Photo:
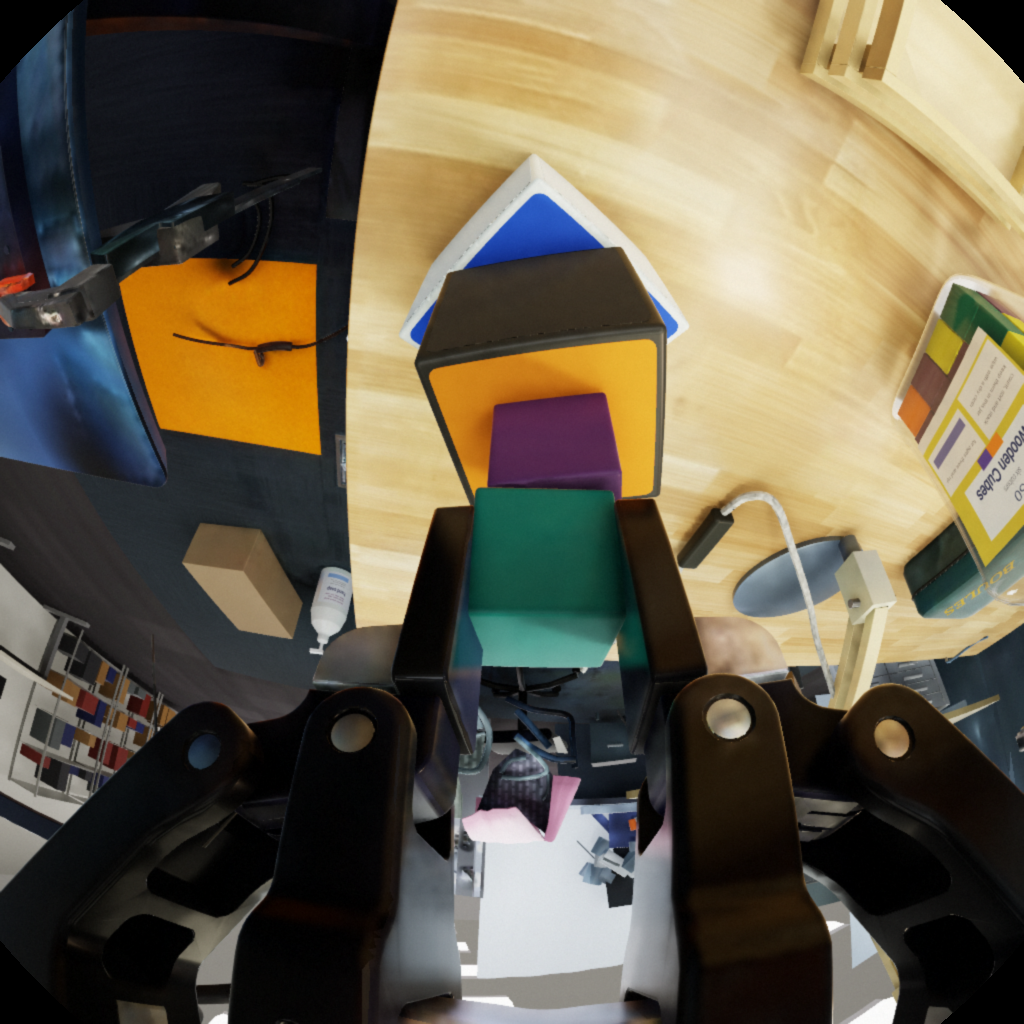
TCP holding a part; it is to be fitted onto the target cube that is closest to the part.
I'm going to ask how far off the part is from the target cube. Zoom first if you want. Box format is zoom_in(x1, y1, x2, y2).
zoom_in(360, 370, 710, 720)
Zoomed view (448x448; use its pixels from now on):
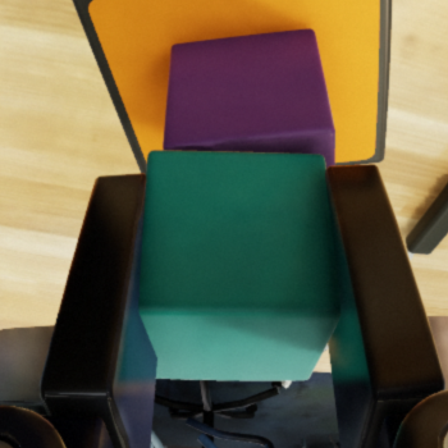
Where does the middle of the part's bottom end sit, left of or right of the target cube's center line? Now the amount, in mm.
3.8 mm left
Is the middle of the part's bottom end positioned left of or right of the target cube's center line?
Left
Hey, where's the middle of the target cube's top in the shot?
(256, 193)
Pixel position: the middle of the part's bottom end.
(232, 201)
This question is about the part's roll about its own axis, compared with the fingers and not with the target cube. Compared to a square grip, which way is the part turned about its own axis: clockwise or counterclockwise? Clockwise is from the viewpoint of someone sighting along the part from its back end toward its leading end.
Clockwise
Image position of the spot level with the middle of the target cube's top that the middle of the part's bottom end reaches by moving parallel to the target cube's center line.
(232, 195)
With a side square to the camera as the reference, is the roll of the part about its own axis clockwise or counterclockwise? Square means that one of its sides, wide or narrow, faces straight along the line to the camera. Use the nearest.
Clockwise
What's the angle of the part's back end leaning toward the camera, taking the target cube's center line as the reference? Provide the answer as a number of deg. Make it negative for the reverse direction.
-1
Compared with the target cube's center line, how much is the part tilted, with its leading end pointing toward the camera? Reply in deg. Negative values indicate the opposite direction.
1
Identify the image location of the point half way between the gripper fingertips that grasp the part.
(238, 226)
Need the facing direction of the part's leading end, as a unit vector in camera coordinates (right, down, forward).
[0.03, -0.79, 0.61]
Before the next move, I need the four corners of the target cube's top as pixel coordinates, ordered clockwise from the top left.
(160, 147), (336, 129), (335, 231), (191, 243)
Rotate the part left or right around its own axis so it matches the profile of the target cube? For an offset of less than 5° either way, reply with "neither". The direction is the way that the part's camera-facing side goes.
Left
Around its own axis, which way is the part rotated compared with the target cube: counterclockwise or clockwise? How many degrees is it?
10° clockwise
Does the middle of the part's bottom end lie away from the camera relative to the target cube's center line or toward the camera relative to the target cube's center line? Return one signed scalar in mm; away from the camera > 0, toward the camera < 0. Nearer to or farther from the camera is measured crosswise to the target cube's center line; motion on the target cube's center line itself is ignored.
0.2
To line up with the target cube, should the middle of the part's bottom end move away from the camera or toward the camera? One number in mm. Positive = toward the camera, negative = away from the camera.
0.2
